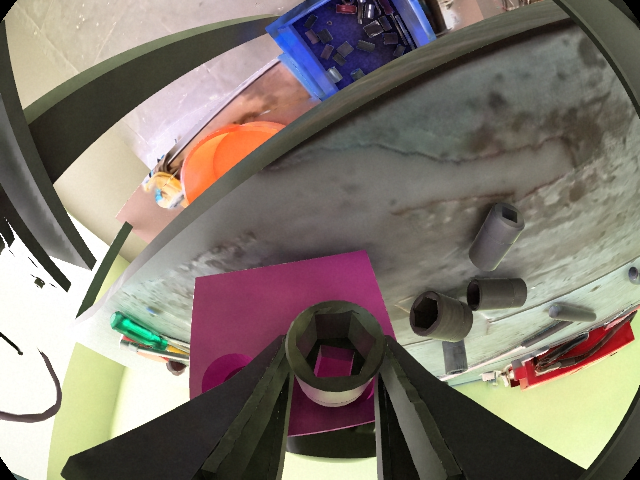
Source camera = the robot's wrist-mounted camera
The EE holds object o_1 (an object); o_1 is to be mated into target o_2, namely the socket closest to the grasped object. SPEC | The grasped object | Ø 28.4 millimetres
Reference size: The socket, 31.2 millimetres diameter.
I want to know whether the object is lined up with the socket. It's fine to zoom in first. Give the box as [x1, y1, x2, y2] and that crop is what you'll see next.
[240, 280, 420, 460]
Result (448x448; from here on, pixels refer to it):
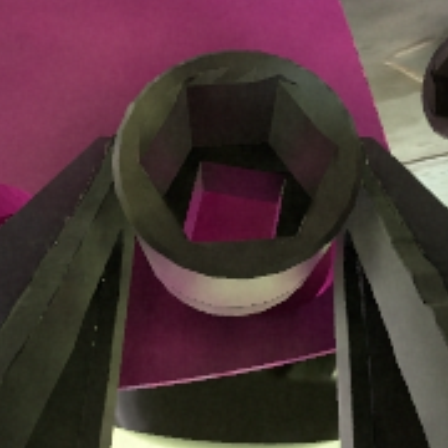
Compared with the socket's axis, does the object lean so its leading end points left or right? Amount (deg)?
1° left
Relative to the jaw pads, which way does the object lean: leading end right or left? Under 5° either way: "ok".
ok
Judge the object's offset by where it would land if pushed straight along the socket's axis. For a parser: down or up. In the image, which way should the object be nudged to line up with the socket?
up
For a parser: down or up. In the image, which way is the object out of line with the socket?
down
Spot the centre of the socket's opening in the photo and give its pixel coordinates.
(258, 228)
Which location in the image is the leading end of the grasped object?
(232, 232)
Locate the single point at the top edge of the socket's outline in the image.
(254, 143)
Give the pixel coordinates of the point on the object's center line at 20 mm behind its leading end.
(235, 199)
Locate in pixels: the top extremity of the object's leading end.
(231, 153)
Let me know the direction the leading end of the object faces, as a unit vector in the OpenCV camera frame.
[0.03, 0.67, 0.74]
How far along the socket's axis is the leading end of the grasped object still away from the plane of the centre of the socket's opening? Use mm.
Hard to tell when looking along the axis: probably 0 to 11 mm. A side view would help.
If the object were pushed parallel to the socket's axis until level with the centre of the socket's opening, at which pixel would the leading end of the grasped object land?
(232, 236)
